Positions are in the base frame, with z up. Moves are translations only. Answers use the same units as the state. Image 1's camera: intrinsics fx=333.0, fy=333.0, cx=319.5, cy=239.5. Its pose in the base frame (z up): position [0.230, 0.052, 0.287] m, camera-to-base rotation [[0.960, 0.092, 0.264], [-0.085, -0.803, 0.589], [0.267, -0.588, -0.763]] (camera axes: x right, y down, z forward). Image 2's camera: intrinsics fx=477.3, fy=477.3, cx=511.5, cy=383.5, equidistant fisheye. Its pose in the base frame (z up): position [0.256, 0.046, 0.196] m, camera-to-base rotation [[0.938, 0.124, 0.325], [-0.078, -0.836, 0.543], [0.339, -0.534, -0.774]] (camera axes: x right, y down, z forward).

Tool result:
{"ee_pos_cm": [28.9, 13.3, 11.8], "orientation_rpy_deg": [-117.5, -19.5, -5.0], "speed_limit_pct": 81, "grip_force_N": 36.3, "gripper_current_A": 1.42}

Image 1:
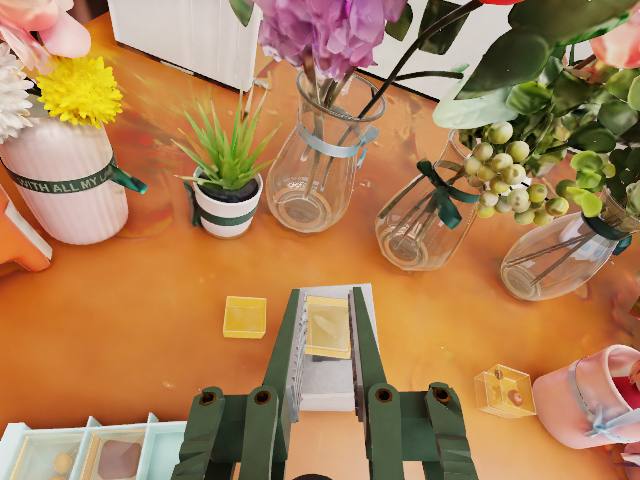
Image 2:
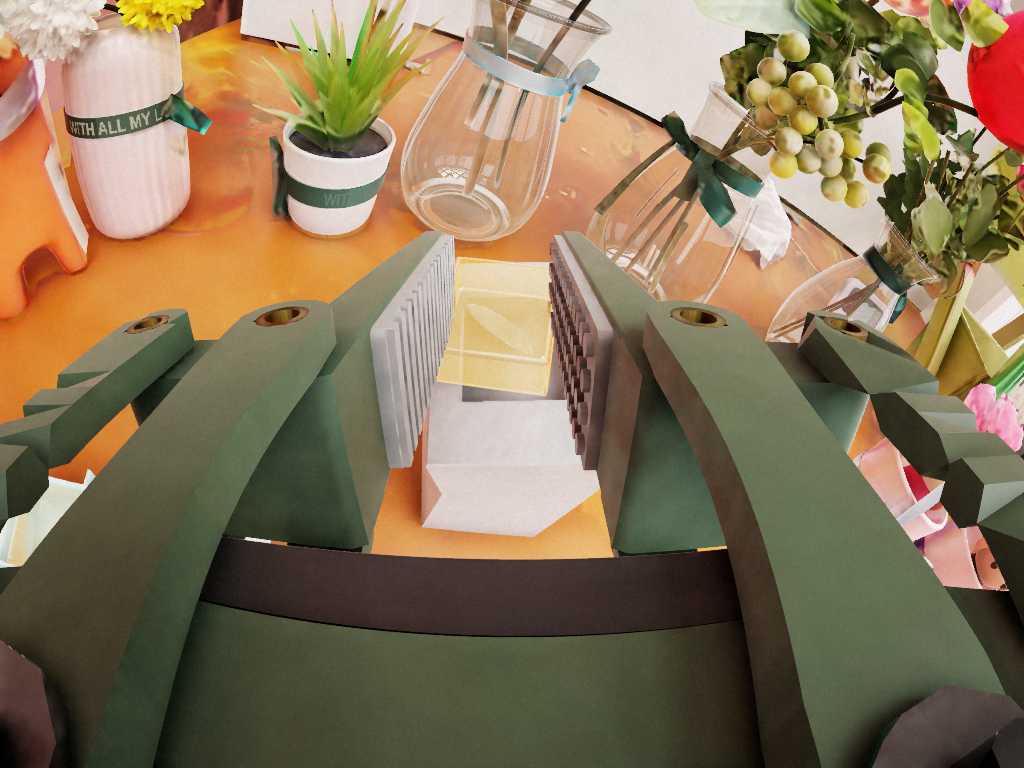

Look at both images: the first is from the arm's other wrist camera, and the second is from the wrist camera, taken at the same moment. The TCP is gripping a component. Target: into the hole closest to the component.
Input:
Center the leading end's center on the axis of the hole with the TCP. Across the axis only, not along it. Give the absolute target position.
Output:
[29.3, 13.1, 11.9]
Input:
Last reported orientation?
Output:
[-117.5, -19.5, -5.0]
